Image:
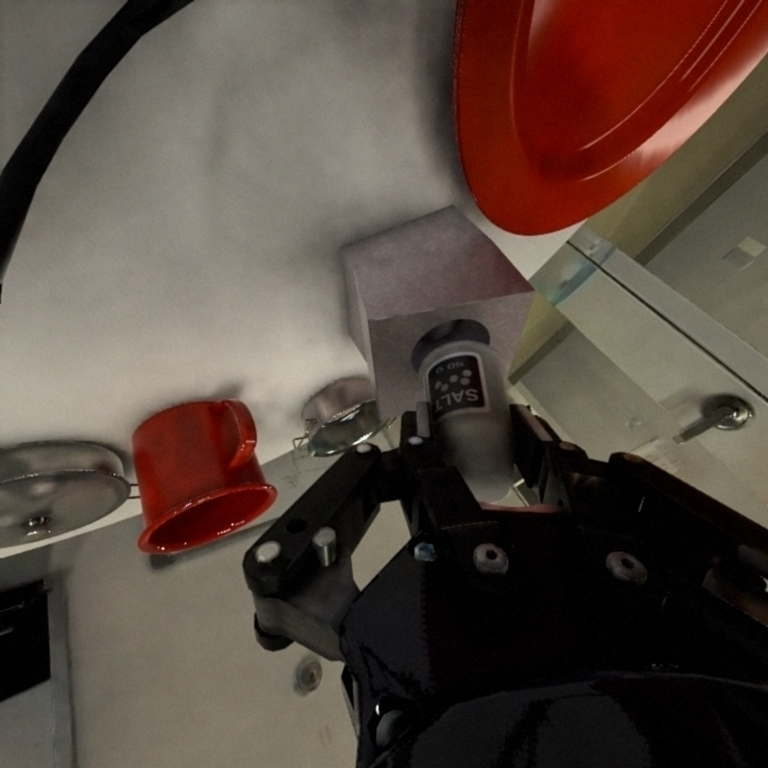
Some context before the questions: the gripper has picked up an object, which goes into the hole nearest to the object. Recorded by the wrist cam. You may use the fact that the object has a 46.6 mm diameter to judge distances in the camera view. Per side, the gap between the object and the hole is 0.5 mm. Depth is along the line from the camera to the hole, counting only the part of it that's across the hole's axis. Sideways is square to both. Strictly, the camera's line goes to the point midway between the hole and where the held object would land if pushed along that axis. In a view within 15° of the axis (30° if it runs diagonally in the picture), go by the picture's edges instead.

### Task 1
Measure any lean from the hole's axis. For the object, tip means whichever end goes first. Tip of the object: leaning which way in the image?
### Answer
Right
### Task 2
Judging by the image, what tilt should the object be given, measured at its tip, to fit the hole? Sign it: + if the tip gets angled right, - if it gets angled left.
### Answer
-12°
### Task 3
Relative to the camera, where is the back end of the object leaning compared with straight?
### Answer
Toward the camera
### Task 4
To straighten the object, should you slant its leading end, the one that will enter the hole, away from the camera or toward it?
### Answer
toward
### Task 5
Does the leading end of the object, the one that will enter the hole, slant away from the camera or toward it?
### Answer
away
